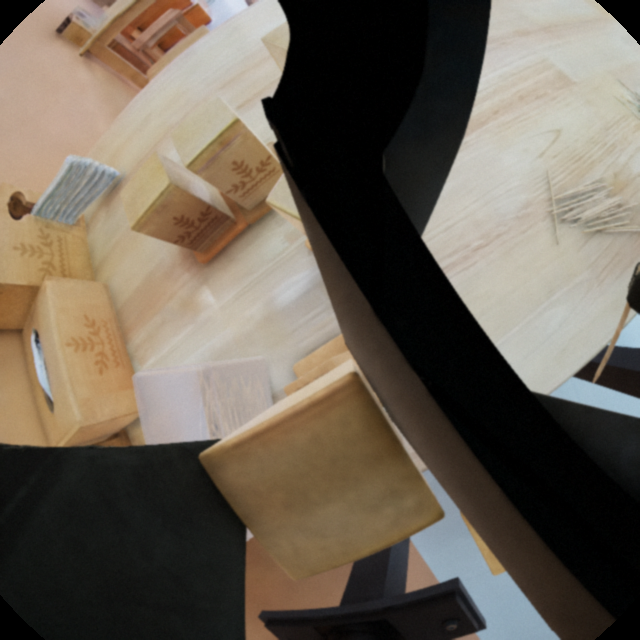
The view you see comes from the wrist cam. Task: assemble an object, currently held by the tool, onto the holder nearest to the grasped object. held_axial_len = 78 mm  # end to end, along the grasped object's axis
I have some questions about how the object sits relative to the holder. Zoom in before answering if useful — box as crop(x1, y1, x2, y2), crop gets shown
crop(170, 200, 470, 500)
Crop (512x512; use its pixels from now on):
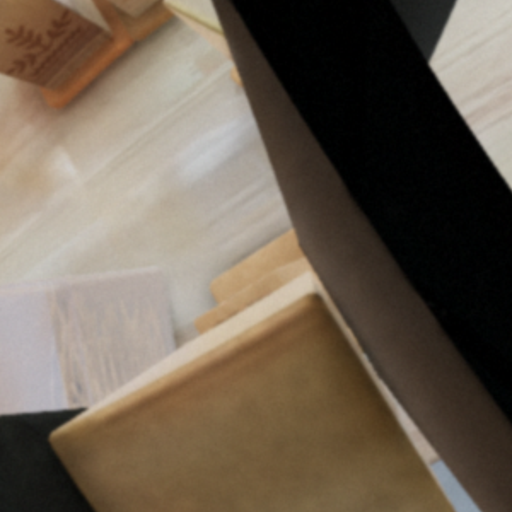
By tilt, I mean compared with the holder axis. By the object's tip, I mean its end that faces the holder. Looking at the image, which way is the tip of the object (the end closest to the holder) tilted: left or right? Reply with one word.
left
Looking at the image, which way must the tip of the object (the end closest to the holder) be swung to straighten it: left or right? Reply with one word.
right
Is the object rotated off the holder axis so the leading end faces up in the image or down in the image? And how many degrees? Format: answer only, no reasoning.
Down, 5°
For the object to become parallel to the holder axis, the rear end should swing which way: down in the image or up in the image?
Down
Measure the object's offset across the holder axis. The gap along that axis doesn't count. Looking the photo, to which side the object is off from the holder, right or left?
Right
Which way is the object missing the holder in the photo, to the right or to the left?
It's missing it to the right.
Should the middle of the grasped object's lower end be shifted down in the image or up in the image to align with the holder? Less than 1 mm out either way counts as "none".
Up
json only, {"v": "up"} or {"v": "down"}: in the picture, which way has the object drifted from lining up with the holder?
{"v": "down"}
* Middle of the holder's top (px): (259, 341)
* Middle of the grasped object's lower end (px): (285, 373)
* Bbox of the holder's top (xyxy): [190, 267, 334, 408]
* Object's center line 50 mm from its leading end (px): (273, 436)
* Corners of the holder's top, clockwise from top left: (190, 321), (276, 267), (334, 361), (243, 408)
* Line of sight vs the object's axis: 14°
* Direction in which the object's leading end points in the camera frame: [0.10, 0.10, 0.99]
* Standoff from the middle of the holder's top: 5.4 mm
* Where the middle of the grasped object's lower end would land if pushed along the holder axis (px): (289, 367)
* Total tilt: 12°
